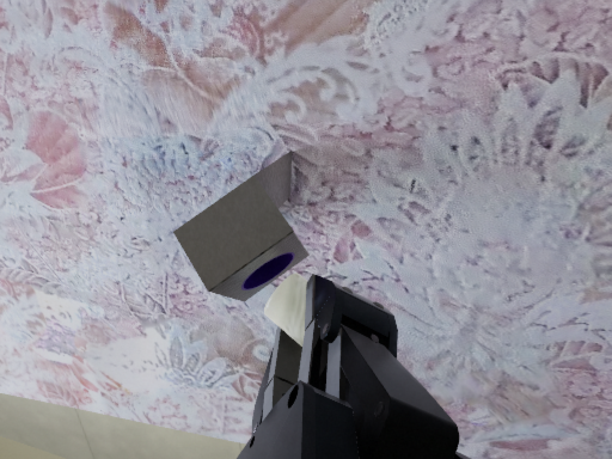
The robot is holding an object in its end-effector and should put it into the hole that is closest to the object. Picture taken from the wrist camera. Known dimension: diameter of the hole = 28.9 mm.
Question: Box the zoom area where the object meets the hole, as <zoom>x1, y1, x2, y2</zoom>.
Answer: <zoom>220, 210, 340, 330</zoom>
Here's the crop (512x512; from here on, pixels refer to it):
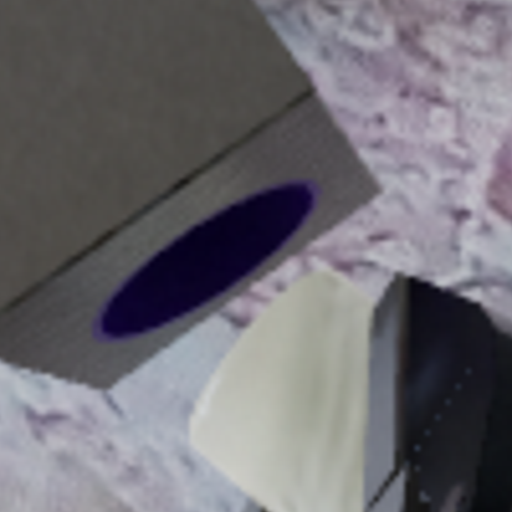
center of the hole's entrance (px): [209, 262]
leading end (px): [257, 350]
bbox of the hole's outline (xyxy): [101, 185, 311, 337]
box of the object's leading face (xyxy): [182, 262, 328, 437]
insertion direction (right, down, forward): [-0.56, -0.77, 0.31]
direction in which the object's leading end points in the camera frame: [-0.77, -0.58, 0.27]
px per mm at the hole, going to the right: 8.6
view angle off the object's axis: 77°
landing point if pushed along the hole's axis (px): [204, 269]
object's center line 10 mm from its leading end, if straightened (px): [305, 422]
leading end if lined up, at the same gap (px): [262, 343]
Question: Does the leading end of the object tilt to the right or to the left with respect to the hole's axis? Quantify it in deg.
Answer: left, 16°
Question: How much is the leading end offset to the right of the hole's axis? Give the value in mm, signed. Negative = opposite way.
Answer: -0.9
